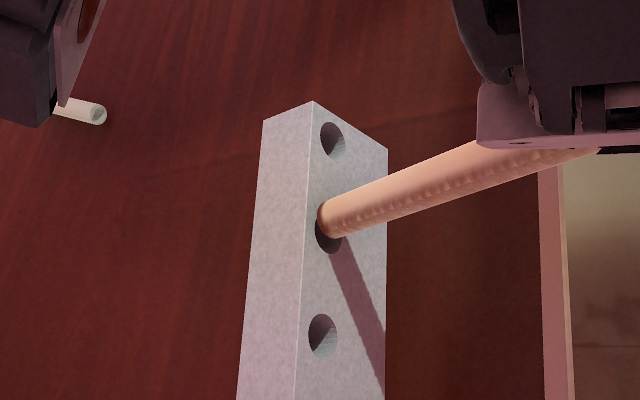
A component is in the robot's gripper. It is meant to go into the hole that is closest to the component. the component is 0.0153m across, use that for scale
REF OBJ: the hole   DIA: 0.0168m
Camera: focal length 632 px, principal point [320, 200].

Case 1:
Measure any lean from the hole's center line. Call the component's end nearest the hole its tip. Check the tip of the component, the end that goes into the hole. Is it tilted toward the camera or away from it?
Away from it
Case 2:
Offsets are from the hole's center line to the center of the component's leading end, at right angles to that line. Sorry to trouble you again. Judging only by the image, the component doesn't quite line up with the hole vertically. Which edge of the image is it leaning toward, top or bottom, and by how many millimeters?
Top, 4.8 mm
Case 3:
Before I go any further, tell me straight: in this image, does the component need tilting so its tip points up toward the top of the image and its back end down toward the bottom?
Yes
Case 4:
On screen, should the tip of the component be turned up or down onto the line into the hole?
up
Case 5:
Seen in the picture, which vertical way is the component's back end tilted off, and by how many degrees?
Up, 4°
